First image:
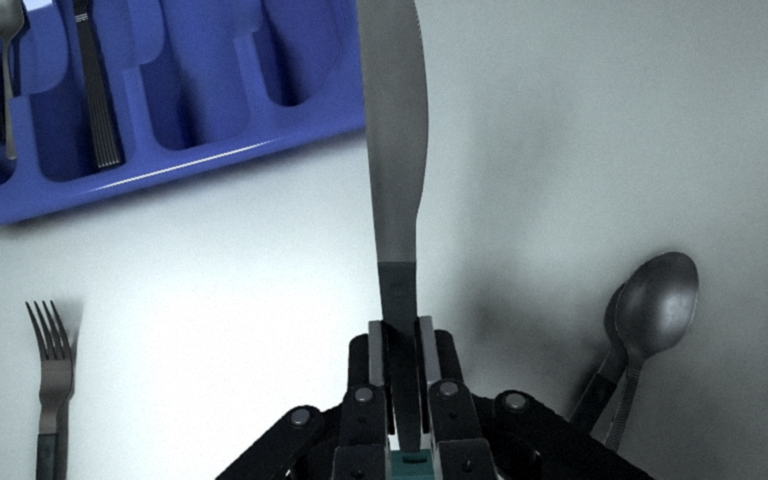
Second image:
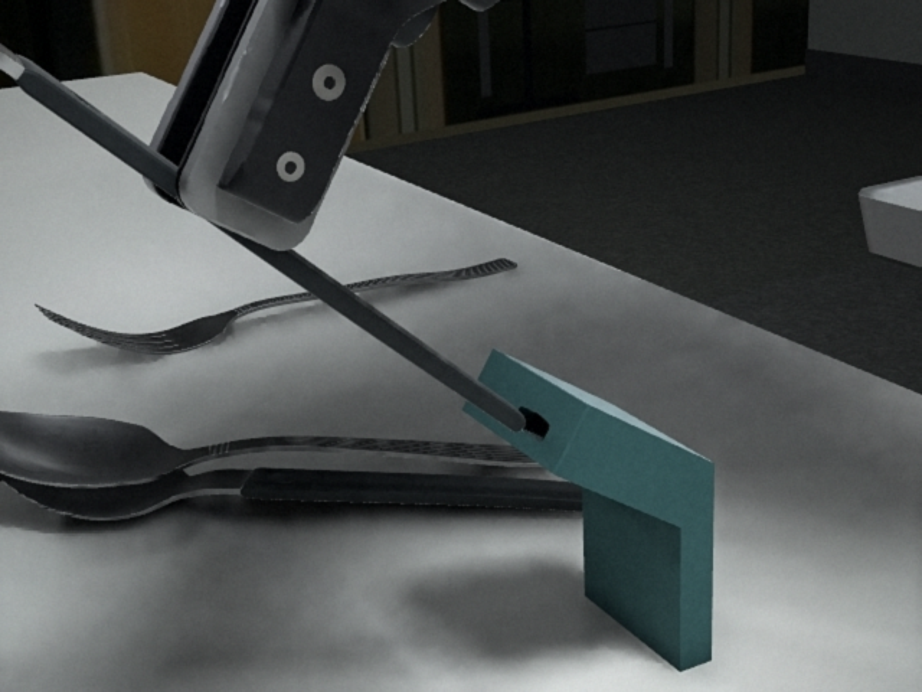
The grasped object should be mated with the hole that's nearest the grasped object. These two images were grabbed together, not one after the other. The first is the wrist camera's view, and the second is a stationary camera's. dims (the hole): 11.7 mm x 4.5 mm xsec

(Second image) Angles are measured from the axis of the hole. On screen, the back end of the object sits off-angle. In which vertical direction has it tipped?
Up
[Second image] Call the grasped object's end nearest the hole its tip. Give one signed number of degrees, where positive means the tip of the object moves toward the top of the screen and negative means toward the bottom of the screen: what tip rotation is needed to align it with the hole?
9
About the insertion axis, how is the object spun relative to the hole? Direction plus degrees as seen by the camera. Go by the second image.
CW 5°
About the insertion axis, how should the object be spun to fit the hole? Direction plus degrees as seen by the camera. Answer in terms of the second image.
CCW 5°
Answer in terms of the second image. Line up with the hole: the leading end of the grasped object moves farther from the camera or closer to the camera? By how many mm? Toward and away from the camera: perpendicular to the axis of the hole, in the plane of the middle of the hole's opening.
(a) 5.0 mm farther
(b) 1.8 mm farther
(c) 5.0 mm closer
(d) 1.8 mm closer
b
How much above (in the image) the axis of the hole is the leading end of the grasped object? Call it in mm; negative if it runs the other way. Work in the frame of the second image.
-0.6
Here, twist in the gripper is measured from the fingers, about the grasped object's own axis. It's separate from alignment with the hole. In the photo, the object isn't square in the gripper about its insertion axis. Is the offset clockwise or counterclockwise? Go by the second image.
Clockwise
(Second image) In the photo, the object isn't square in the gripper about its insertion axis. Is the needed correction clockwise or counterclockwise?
Counterclockwise
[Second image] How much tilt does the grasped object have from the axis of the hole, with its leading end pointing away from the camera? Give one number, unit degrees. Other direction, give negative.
1
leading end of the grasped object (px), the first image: (410, 450)
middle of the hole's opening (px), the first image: (414, 459)
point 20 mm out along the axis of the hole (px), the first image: (412, 428)
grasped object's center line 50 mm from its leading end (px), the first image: (405, 381)
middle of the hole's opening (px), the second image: (531, 422)
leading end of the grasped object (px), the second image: (514, 418)
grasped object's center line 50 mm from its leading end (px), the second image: (325, 285)
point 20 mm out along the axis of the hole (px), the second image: (454, 388)
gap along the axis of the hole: 5.4 mm
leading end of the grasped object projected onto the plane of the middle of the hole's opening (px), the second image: (535, 427)
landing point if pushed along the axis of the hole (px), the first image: (410, 459)
